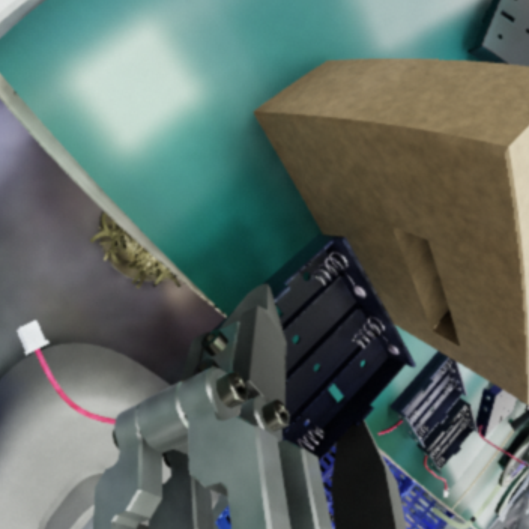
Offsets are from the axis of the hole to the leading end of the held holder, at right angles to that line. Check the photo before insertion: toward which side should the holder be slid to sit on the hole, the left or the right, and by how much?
The right, 13 mm

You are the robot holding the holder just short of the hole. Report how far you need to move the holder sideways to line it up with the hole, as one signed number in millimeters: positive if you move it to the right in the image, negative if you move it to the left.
+13 mm

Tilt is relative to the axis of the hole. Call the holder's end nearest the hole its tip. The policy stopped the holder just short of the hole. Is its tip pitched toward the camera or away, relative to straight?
Its tip is pitched away from the camera.

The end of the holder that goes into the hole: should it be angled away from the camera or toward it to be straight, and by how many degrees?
Toward the camera, 6°

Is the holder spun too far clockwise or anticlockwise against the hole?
anticlockwise

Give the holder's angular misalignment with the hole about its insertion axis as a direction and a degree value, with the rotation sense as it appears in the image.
anticlockwise 13 deg
